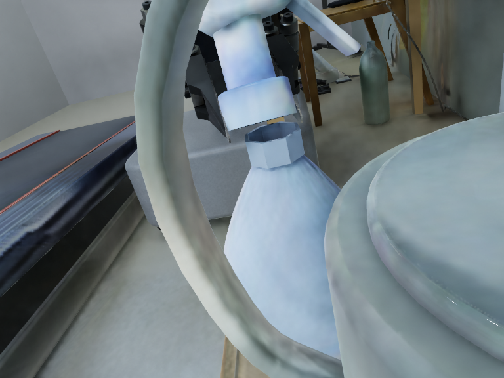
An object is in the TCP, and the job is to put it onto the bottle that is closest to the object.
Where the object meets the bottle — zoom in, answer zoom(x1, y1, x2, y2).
zoom(110, 0, 370, 260)
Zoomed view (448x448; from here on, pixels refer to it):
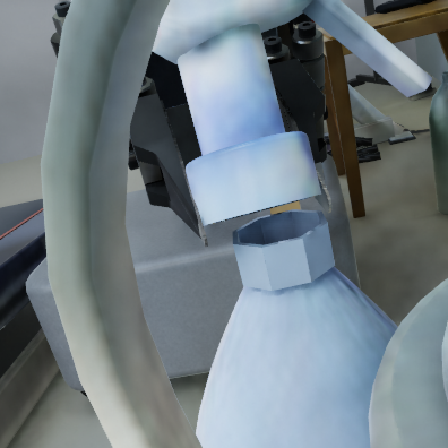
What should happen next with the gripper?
Tilt the object's back end 17° toward the camera, pivoting on its bottom. Move the object 4 mm right and 3 mm away from the camera. Then slide it straight on.
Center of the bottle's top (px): (278, 227)
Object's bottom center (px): (260, 210)
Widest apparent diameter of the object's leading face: 125 px
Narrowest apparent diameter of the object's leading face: 1 px
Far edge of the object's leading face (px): (262, 210)
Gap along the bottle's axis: 6 mm
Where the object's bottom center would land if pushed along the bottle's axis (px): (266, 233)
